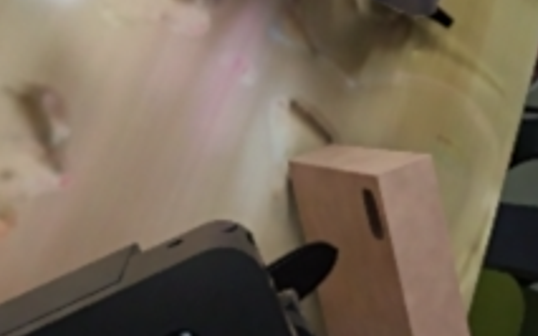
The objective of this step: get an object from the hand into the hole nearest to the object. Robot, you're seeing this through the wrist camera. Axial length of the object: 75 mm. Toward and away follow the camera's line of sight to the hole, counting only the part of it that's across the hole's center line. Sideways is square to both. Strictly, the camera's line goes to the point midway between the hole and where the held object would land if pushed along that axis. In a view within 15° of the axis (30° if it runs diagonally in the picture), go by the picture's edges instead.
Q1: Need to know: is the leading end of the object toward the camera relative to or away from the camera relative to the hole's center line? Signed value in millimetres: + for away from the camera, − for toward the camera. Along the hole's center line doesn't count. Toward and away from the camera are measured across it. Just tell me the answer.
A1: 5
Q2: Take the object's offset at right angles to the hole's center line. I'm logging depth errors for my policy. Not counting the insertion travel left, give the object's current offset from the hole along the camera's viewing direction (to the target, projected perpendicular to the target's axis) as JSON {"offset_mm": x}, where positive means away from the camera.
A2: {"offset_mm": 5}
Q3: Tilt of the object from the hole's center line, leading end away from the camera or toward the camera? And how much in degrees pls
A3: 0.6 deg away
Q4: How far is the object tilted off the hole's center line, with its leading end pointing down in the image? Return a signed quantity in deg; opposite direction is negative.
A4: -9.2
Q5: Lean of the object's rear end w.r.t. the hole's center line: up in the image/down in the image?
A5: Down
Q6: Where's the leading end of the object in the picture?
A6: (334, 248)
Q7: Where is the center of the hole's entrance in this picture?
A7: (372, 214)
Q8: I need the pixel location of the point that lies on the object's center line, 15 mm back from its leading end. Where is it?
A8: (297, 273)
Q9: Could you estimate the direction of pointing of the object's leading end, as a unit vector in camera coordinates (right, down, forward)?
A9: [0.76, -0.37, 0.53]
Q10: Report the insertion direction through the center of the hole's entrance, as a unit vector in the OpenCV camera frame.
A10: [0.83, -0.24, 0.50]
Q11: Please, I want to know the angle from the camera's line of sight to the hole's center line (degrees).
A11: 61.3
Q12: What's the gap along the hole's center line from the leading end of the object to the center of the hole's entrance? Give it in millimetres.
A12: 15 mm
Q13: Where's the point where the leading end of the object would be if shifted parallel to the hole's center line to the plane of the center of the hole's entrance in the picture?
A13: (372, 232)
